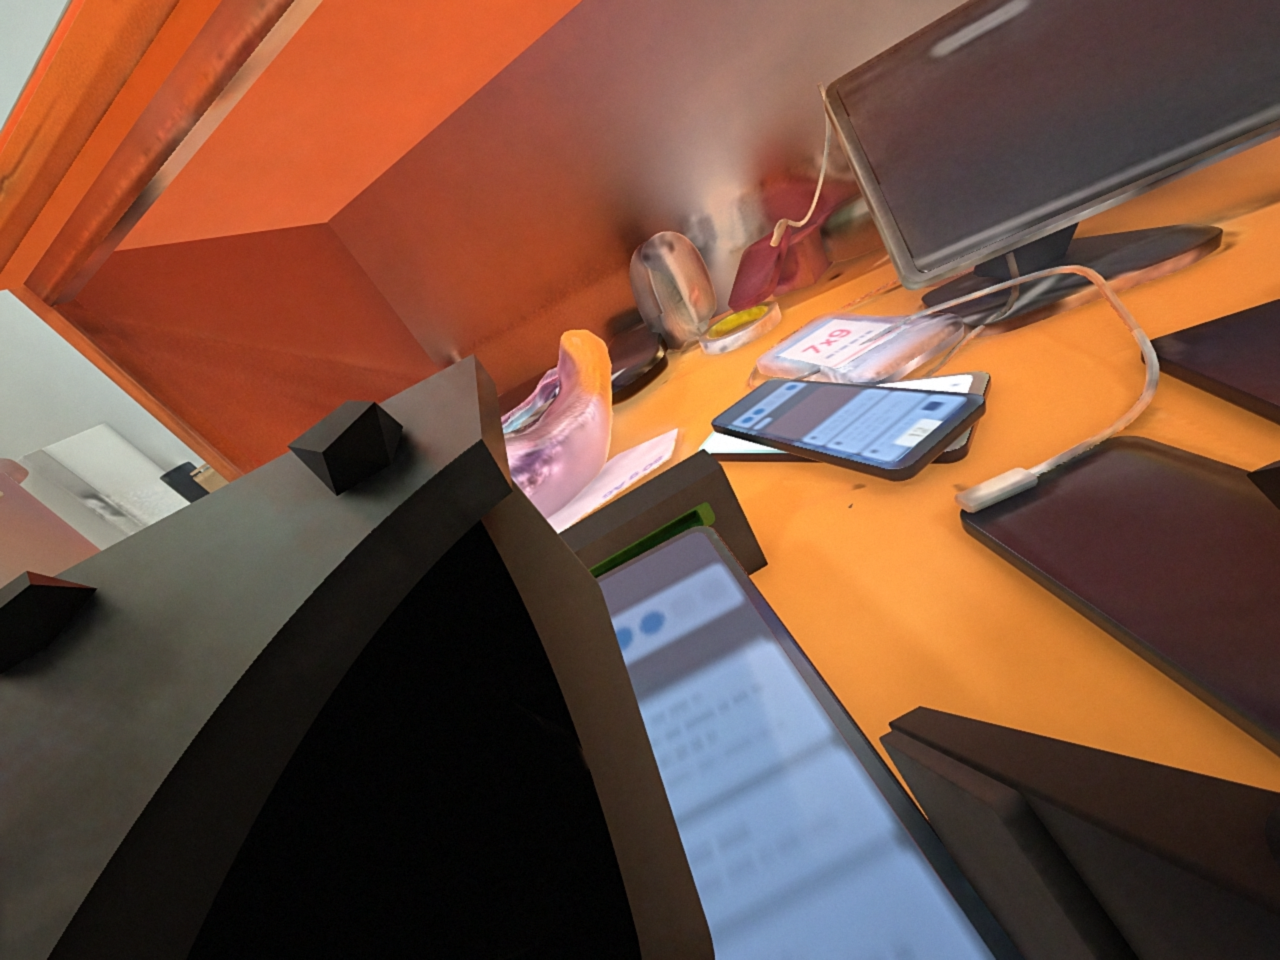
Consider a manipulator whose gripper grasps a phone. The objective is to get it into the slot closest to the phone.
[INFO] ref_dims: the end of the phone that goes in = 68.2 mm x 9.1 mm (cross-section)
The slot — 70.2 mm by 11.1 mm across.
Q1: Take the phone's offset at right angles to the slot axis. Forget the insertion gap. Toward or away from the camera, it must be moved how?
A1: Away from the camera
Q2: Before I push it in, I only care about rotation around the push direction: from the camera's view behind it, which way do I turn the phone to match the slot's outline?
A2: Counterclockwise
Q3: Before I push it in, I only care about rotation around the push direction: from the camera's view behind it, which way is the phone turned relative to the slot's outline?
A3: Clockwise
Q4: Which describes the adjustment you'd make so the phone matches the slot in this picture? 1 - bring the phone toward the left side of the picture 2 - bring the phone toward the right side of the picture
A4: 2
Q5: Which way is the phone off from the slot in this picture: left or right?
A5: left
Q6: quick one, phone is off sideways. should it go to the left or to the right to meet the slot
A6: to the right
